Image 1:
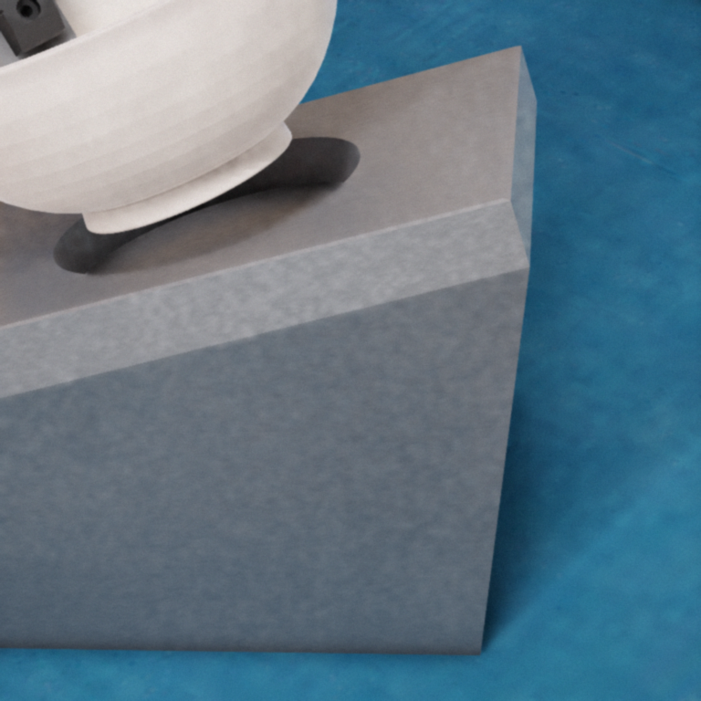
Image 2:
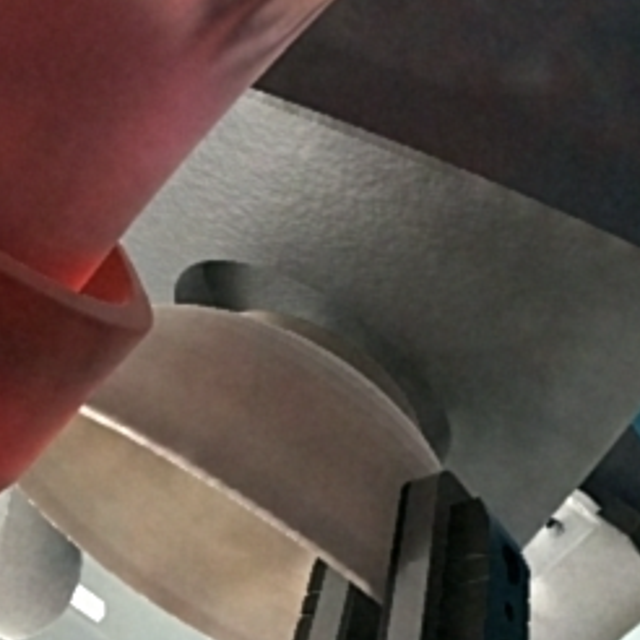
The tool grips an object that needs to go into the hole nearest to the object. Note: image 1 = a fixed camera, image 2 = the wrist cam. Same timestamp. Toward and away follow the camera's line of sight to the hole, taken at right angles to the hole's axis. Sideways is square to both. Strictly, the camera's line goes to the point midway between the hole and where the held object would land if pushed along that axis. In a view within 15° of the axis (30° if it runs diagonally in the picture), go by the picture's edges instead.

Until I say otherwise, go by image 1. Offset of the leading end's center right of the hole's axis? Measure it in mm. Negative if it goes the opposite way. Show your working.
Leading end at x=190, y=181, hole at x=207, y=202
Gap along the axis ≈ 4.9 mm
Pushed straight in, it lands at x=196, y=199
Its miss has a component of 9.5 px left
Scale that way ≈ 4.0 px/mm
Offset = 9.5 / 4.0 = 2.4 mm
Final answer: -2.4
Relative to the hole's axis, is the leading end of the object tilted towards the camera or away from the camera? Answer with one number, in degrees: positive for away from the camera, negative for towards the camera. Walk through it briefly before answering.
If it were straight, the object would be seen about 74° from end-on
It's seen about 77° from end-on
Its back end leans 77 - 74 = 3° away from the camera, so its leading end points towards the camera
Final answer: -3
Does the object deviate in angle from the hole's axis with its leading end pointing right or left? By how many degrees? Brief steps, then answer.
Leading end at x=190, y=181
30 mm back along its center line: x=140, y=72
If it were straight, that would be at x=151, y=69
The difference has a component of 11.2 px left
At about 4.07 px/mm, that's 11.2 / 4.07 = 2.8 mm
Its back end leans asin(2.8 / 30) = 5° that way, so its leading end points right
Final answer: 5 deg right
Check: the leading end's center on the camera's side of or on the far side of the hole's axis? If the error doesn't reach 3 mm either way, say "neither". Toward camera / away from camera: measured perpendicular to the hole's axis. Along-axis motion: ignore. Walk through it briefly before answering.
Image 1: leading end at x=190, y=181, hole at x=207, y=202
Image 2: leading end at x=315, y=398, hole at x=307, y=381
Let g be the gap along the axis, d the offset away from image 1's camera, and s the offset to the right in image 1
s ≈ -2.4 mm
In image 1 it looks 6.4 mm out along the axis: 0.96 g + 0.28 d = 6.4
In image 2 it looks 4.0 mm across the axis (right is positive): 0.86 d + 0.51 s = 4.0
Solving: g = 4.9 mm, d = 6.1 mm
Final answer: far side
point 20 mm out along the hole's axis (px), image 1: x=182, y=128
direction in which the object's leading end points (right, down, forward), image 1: [0.38, 0.87, 0.31]
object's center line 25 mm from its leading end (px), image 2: x=263, y=480
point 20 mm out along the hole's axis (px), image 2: x=265, y=445
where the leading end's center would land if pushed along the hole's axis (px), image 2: x=325, y=382
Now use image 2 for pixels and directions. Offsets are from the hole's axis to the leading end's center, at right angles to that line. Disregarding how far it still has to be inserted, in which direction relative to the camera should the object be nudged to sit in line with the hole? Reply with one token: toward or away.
away
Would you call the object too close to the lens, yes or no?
Yes
